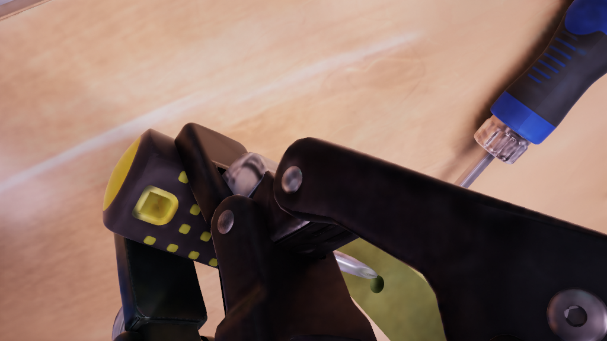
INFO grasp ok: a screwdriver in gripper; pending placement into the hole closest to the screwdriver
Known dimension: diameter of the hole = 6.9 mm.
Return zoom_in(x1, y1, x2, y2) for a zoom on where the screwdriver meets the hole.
zoom_in(320, 240, 420, 340)
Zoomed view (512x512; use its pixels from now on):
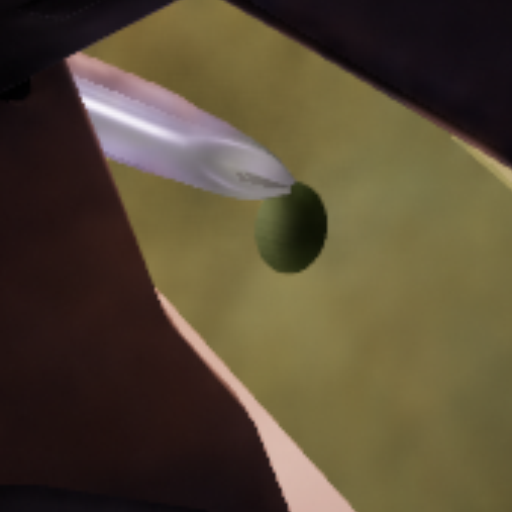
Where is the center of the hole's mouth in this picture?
(290, 227)
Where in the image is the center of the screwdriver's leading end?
(287, 184)
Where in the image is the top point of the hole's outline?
(300, 181)
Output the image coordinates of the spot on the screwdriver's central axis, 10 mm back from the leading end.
(190, 144)
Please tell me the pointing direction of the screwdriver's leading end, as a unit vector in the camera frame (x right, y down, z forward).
[0.79, 0.40, 0.45]
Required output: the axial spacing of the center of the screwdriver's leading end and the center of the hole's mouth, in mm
1.7 mm
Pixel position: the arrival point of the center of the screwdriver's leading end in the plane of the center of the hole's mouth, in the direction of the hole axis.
(301, 188)
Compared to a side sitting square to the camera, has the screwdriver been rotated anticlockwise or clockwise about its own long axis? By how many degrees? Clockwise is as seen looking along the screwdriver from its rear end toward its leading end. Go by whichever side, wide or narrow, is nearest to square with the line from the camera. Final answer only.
Clockwise, 7°
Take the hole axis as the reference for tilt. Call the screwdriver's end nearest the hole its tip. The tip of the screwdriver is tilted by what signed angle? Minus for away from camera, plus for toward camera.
+9°
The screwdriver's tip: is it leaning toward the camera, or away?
toward
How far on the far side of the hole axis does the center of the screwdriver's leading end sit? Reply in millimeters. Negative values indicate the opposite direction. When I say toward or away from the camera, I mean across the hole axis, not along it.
-0.3
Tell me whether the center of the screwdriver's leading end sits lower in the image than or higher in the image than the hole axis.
Higher
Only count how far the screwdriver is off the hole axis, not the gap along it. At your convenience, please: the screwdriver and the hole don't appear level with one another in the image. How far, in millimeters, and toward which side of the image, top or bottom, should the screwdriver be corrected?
Toward the bottom, 3.0 mm
